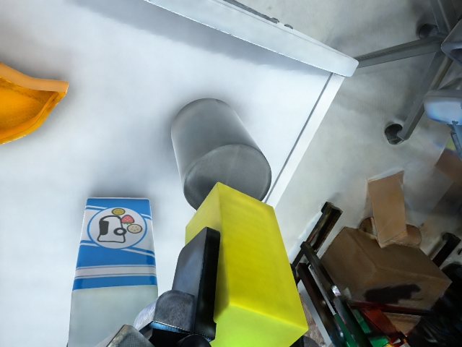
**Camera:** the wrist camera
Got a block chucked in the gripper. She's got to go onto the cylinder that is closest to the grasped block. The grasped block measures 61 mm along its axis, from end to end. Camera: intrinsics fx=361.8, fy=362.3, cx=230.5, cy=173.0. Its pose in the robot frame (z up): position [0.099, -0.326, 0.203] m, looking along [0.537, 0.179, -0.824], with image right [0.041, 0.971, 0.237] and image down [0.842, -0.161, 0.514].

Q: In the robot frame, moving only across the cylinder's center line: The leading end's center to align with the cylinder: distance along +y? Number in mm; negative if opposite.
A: 4.1
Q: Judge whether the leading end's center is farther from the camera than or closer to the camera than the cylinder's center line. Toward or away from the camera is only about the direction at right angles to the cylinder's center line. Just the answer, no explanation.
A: Farther
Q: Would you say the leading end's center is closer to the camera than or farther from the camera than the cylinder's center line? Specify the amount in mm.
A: 4.9 mm farther
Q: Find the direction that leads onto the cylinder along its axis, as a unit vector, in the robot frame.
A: [0.00, 0.00, -1.00]
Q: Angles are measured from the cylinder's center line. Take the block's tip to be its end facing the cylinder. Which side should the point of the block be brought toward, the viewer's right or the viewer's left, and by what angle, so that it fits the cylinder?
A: The viewer's left, 8.8°
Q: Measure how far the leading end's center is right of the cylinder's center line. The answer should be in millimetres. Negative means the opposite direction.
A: -5.6
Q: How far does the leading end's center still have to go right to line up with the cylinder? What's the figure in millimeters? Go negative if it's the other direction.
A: 5.6
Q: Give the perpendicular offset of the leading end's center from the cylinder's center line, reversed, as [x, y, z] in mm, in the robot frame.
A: [-6.2, 4.1, 0.0]
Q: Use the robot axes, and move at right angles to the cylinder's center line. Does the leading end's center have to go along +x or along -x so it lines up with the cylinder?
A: -x
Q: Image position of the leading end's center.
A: [228, 216]
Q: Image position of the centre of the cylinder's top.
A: [228, 184]
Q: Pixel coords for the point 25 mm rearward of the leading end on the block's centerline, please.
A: [234, 257]
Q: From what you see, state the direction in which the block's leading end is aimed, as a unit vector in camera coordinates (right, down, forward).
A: [-0.09, -0.55, 0.83]
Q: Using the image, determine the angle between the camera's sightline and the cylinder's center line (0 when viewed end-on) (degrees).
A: 35.9
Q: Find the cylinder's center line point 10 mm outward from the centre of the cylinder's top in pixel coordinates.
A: [233, 196]
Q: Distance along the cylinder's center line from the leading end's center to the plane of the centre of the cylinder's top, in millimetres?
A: 16.4 mm
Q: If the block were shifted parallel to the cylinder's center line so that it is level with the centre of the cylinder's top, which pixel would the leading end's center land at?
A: [221, 196]
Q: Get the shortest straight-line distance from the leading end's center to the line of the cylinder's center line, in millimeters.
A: 7.4
